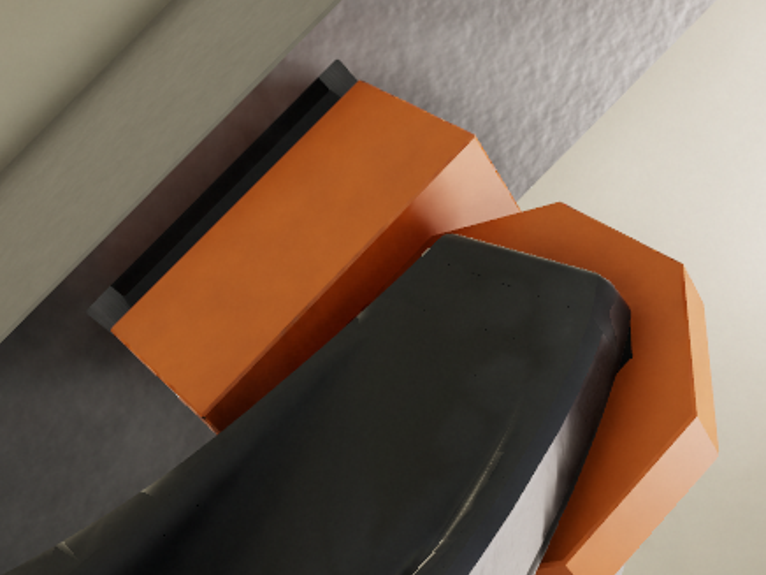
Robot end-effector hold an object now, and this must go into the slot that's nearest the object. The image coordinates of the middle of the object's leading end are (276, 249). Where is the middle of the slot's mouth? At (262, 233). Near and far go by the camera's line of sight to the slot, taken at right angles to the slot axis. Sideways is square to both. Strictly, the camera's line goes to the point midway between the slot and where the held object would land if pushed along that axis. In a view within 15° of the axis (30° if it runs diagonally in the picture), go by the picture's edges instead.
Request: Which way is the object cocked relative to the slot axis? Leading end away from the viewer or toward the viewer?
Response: toward
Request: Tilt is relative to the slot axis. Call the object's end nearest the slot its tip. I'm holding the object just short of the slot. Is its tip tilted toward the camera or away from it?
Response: Toward the camera.
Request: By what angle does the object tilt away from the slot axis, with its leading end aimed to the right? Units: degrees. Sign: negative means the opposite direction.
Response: -7
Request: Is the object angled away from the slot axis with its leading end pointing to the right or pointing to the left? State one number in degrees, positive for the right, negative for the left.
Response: -7
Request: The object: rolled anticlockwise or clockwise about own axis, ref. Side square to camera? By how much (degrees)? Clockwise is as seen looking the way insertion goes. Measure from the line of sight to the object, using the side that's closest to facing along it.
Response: clockwise, 12 degrees
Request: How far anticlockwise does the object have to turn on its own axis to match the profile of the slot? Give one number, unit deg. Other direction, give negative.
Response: 5
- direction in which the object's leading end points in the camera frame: [-0.55, -0.36, 0.75]
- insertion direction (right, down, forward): [-0.41, -0.39, 0.83]
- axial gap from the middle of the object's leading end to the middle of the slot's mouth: 4.6 mm
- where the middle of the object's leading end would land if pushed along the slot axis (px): (262, 234)
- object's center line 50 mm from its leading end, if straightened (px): (493, 477)
